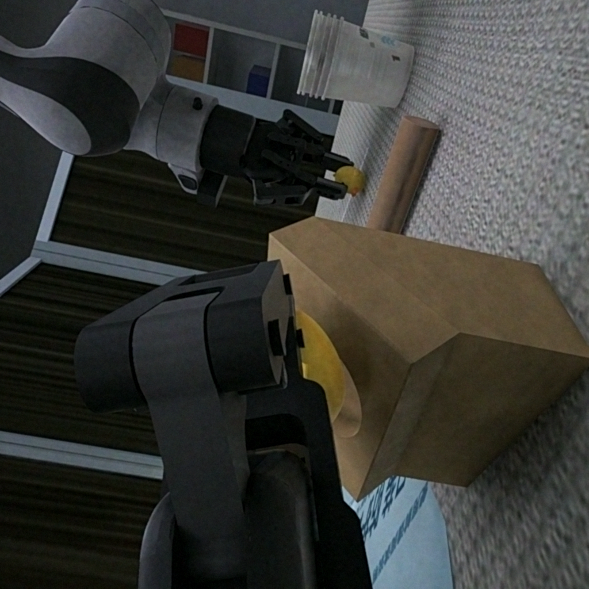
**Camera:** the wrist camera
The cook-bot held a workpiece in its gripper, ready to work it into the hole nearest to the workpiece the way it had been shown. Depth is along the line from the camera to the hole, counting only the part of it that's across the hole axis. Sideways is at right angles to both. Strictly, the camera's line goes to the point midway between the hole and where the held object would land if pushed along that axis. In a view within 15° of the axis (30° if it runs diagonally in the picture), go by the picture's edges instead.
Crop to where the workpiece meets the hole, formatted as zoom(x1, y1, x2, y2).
zoom(210, 220, 520, 530)
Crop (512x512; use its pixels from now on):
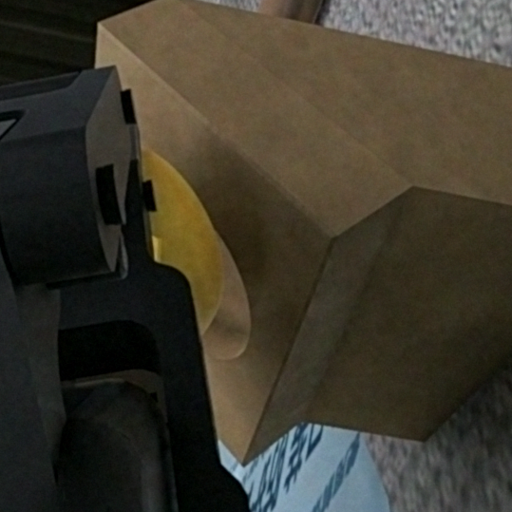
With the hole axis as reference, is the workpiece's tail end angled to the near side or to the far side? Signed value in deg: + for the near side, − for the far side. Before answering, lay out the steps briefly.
If it were straight, the workpiece would be seen about 62° from end-on
It's seen about 63° from end-on
Its tail end leans 63 - 62 = 1° to the far side, so its leading end points to the near side
Answer: -1
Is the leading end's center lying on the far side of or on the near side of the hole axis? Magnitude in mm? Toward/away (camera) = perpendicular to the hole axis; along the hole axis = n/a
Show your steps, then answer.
Leading end at [169, 223], hole at [179, 268]
Gap along the axis ≈ 8.3 mm
Pushed straight in, it lands at [199, 206]
Its miss has a component of 48.1 px to the near side
Scale that way ≈ 2.12 px/mm
Offset = 48.1 / 2.12 = 22.7 mm
Answer: Near side, 22.7 mm
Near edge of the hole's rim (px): [224, 244]
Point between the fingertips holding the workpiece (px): [107, 234]
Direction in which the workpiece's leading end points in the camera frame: [0.79, -0.38, 0.48]
